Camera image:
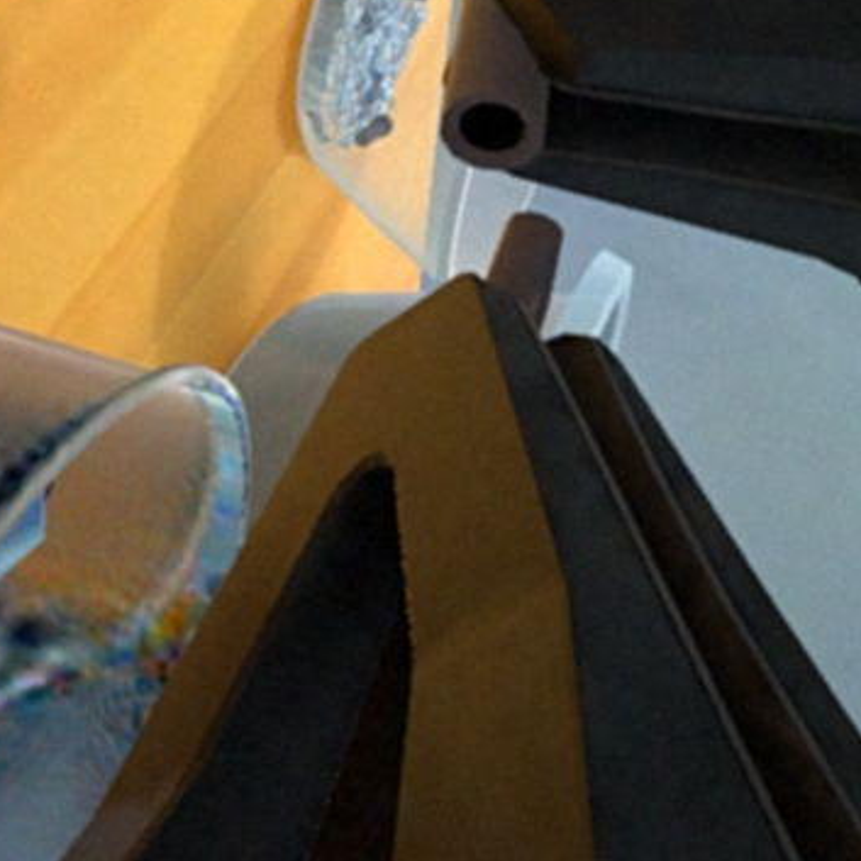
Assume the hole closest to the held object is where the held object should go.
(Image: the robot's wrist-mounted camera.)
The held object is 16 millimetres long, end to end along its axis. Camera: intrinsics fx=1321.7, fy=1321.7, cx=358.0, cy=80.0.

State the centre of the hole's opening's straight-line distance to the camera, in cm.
10.7 cm

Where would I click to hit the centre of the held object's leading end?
[535, 230]

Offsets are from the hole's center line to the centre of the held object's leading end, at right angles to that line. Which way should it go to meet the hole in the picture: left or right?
Left

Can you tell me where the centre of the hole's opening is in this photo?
[491, 132]

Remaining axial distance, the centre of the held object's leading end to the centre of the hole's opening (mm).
7.2 mm

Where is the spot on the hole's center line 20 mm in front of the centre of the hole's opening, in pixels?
[464, 321]

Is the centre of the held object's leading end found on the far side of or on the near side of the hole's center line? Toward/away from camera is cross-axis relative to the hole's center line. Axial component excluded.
Far side

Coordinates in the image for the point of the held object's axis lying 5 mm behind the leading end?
[520, 281]

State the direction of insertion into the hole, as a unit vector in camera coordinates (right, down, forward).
[0.17, -0.62, 0.77]

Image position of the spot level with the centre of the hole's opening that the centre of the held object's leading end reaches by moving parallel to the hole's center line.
[541, 167]

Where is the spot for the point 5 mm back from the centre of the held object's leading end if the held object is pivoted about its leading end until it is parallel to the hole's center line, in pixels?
[530, 277]
